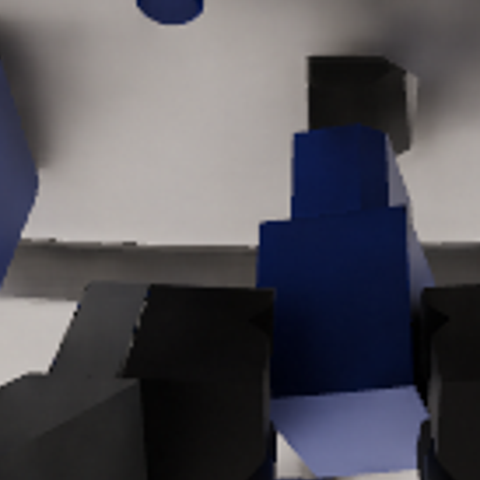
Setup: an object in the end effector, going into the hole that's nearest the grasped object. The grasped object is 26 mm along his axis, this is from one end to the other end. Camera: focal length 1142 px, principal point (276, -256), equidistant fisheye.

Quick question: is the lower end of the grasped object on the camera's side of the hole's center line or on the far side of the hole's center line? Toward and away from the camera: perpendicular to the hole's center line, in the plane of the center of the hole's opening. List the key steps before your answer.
Leading end at (356, 174), hole at (356, 116)
Gap along the axis ≈ 5.8 mm
Pushed straight in, it lands at (355, 125)
Its miss has a component of 9.2 px away from the camera
Scale that way ≈ 6.07 px/mm
Offset = 9.2 / 6.07 = 1.5 mm
So: Far side
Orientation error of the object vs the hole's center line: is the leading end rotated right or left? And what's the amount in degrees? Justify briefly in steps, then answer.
Leading end at (356, 174)
20 mm back along its center line: (359, 370)
If it were straight, that would be at (362, 368)
The difference has a component of 3.0 px left
At about 12.13 px/mm, that's 3.0 / 12.13 = 0.2 mm
Its tail end leans asin(0.2 / 20) = 1° that way, so its leading end points right
So: Right, 1°
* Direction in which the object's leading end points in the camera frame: [0.03, -0.59, 0.81]
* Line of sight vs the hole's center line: 54°
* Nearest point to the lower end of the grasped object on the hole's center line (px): (358, 165)
